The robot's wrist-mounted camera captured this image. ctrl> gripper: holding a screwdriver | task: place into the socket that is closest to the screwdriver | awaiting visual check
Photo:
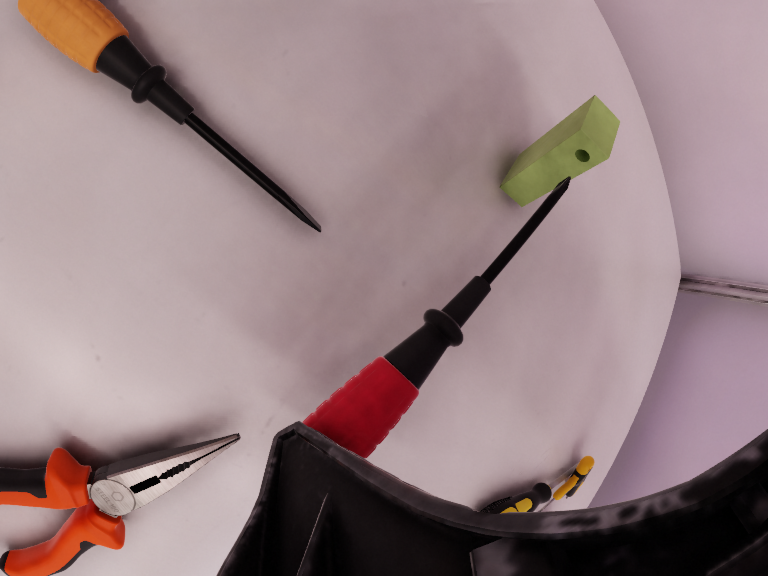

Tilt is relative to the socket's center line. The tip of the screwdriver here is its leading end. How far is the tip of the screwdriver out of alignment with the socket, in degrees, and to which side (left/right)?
9 degrees, right
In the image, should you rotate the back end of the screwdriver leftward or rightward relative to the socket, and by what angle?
Rightward, 9°
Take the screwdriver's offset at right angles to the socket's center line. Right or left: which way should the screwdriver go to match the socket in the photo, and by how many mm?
Right, 1.4 mm
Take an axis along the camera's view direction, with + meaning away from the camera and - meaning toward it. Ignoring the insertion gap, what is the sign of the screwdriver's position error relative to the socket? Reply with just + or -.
+
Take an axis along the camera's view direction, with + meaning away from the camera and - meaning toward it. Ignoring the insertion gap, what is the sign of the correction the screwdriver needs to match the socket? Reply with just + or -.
-
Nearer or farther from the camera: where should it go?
nearer
